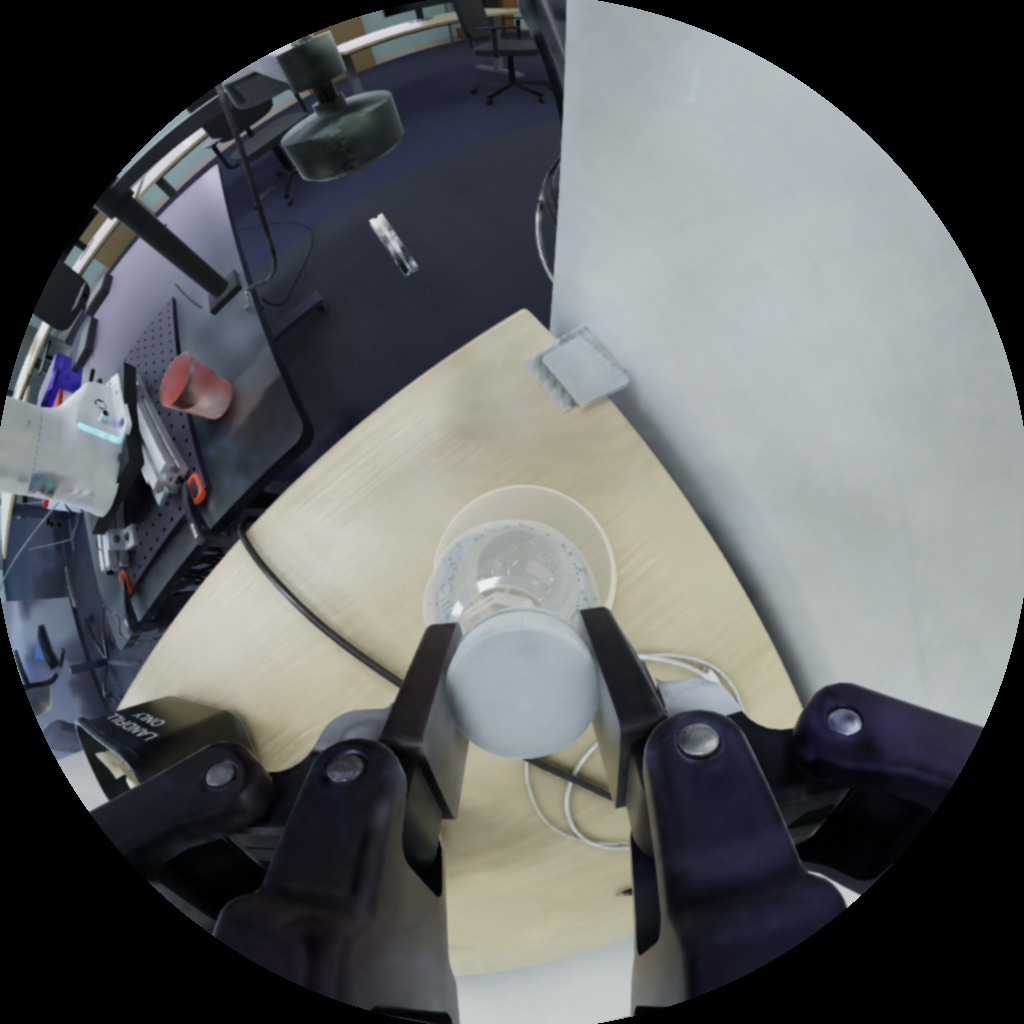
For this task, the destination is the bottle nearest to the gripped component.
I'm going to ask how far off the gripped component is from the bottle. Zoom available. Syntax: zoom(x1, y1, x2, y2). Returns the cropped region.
zoom(410, 570, 620, 780)
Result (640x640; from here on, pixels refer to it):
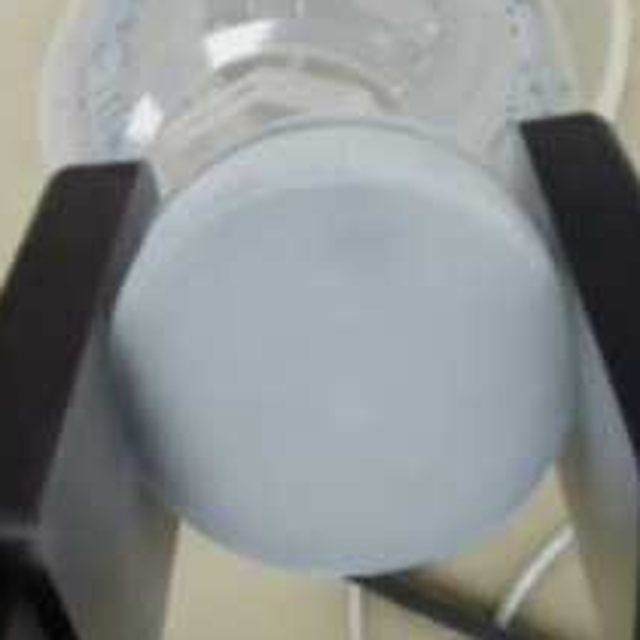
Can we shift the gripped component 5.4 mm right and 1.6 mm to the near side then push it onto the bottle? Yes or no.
No. That move goes the wrong way. Move the gripped component 5.4 mm left and 1.6 mm to the near side. Then push it straight on.
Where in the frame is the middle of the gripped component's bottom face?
[344, 316]
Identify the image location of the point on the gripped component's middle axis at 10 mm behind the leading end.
[342, 376]
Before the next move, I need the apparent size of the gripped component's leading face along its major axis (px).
428
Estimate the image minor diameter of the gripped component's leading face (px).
386
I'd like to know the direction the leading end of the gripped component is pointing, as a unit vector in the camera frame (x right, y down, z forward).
[0.04, 0.08, 1.00]
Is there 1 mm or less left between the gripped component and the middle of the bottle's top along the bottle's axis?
no
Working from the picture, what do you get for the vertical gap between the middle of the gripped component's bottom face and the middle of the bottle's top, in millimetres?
13.6
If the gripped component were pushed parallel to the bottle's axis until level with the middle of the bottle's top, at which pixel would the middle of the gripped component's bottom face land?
[346, 253]
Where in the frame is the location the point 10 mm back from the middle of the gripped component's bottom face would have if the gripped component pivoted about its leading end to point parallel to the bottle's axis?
[341, 377]
